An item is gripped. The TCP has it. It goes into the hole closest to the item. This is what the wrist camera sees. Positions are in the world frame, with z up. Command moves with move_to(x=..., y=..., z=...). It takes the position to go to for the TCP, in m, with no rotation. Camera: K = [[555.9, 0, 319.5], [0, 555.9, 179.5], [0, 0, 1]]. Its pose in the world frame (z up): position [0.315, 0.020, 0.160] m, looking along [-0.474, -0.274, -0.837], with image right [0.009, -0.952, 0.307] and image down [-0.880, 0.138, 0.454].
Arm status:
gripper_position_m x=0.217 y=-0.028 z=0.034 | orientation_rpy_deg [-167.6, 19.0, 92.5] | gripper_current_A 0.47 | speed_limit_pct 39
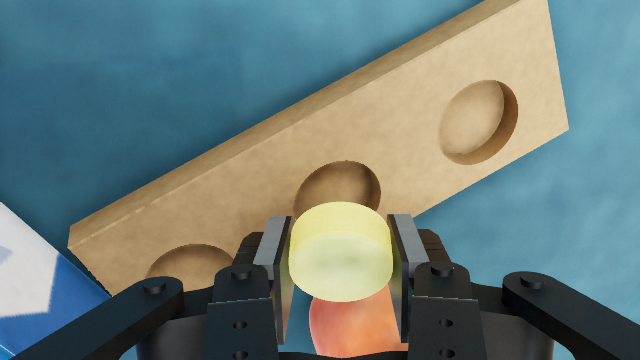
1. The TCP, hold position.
move_to(x=0.217, y=-0.028, z=0.034)
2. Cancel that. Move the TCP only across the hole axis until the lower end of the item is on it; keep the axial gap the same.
move_to(x=0.217, y=-0.034, z=0.034)
